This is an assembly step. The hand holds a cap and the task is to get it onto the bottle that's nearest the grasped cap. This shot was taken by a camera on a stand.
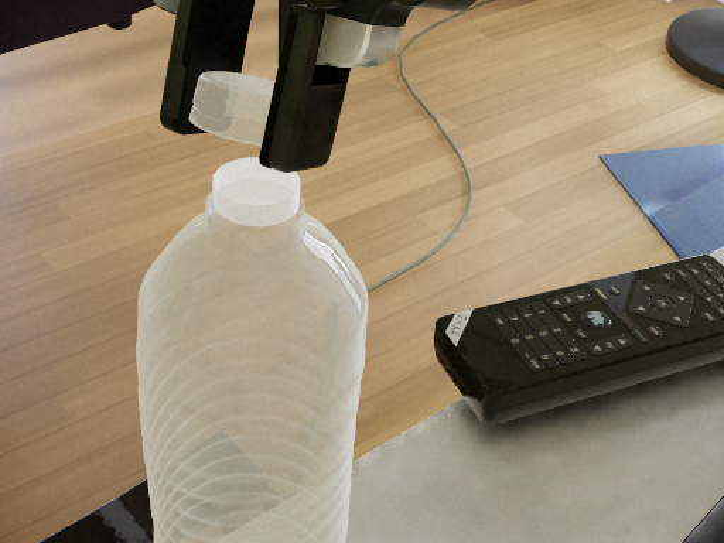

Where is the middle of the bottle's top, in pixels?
[256, 180]
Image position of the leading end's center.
[245, 130]
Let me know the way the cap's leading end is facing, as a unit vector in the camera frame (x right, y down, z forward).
[-0.23, 0.92, 0.31]
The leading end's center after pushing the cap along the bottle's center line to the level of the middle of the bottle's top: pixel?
[245, 174]
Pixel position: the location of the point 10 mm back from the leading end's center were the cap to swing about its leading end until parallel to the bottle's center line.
[246, 93]
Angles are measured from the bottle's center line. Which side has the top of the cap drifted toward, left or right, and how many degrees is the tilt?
Right, 11°
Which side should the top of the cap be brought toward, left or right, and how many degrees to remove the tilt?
Left, 11°
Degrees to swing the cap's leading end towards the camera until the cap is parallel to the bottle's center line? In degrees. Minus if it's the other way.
-18
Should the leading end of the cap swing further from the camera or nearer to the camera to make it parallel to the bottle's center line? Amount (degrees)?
Further, 18°
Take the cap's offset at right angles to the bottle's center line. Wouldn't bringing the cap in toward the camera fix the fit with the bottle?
Yes
